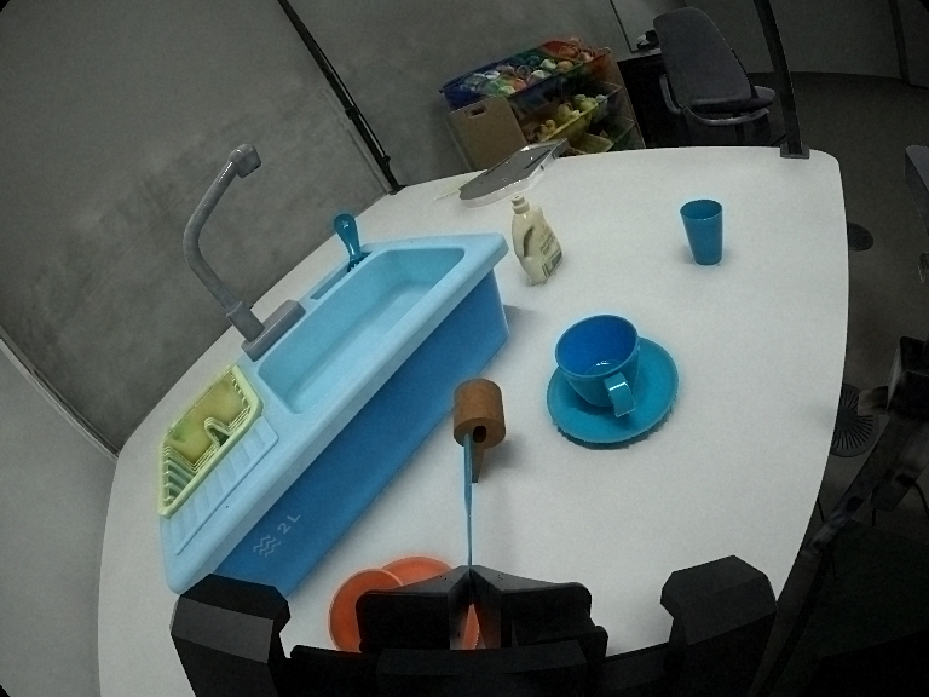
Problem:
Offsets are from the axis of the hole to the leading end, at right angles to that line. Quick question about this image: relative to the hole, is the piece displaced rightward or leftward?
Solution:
It's displaced leftward.
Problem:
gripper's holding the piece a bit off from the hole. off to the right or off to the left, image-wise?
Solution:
to the left
